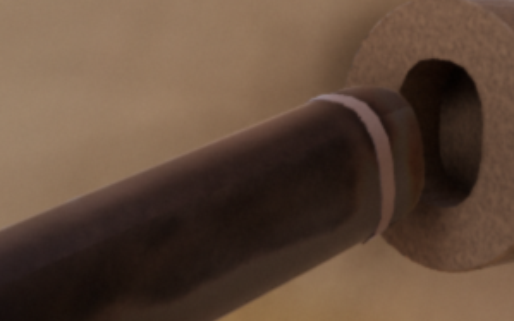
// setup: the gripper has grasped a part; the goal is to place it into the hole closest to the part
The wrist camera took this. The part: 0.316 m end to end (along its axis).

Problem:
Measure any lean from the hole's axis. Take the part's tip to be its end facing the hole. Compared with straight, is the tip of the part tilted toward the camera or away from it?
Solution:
The tip is tilted 4° away from the camera.
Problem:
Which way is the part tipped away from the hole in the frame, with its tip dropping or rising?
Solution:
rising
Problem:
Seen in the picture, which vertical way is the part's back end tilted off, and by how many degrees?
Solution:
Down, 13°
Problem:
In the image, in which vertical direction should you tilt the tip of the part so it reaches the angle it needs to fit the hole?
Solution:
Down
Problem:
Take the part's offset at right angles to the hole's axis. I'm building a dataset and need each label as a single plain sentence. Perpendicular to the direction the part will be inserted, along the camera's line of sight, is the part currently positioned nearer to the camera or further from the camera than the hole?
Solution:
It is positioned further from the camera.
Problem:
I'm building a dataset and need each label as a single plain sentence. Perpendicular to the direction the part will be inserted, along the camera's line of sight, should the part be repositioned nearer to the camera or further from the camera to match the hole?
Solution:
It should be repositioned nearer to the camera.
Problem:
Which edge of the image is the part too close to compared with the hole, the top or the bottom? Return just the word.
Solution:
bottom
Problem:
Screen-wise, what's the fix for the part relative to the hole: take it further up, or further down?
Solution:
Take it further up on the screen.
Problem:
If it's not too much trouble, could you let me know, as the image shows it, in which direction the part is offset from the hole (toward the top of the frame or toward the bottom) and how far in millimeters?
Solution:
Toward the bottom of the frame, 2 mm
